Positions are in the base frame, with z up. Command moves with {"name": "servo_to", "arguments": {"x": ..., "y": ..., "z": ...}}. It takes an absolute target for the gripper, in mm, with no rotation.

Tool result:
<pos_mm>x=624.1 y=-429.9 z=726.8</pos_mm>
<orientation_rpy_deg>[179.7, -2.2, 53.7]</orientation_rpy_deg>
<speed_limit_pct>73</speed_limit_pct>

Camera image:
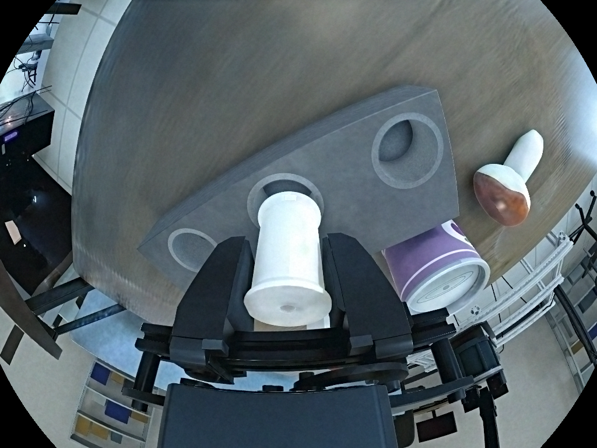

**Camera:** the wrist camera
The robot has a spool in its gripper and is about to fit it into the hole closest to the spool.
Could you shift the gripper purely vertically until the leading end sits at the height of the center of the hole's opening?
{"name": "servo_to", "arguments": {"x": 624.1, "y": -429.9, "z": 723.8}}
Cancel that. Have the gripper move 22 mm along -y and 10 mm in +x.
{"name": "servo_to", "arguments": {"x": 634.1, "y": -451.9, "z": 726.8}}
